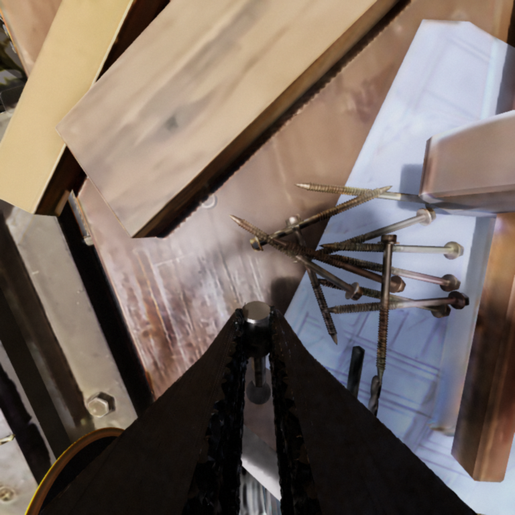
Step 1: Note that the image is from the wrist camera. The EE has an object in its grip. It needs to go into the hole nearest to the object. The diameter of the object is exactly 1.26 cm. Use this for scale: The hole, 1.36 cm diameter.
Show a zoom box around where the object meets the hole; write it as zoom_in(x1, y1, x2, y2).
zoom_in(180, 320, 330, 470)
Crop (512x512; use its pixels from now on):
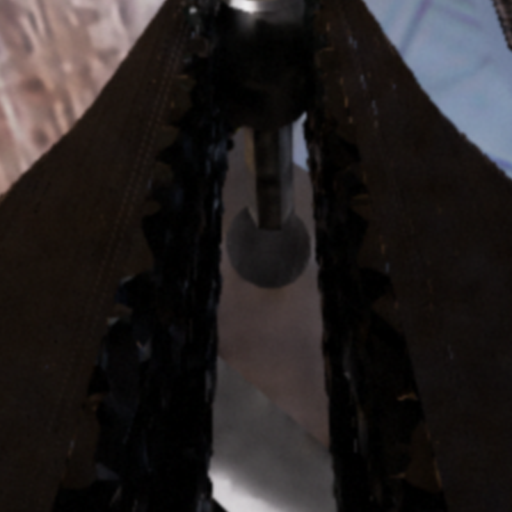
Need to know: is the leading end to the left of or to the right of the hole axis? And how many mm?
0.3 mm left
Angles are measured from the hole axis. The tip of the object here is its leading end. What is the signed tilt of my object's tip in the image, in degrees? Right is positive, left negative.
7°
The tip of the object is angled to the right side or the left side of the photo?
It is angled to the right side.
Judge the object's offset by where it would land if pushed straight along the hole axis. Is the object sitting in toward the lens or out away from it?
in
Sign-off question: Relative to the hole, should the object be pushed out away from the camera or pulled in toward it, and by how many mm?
Out away from the camera, 3.4 mm
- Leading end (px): (271, 213)
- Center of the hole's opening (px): (268, 243)
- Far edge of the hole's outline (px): (275, 202)
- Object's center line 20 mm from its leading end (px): (267, 121)
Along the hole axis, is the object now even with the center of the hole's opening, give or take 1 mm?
No
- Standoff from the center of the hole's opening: 13.2 mm
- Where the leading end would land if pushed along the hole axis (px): (262, 265)
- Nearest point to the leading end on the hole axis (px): (277, 192)
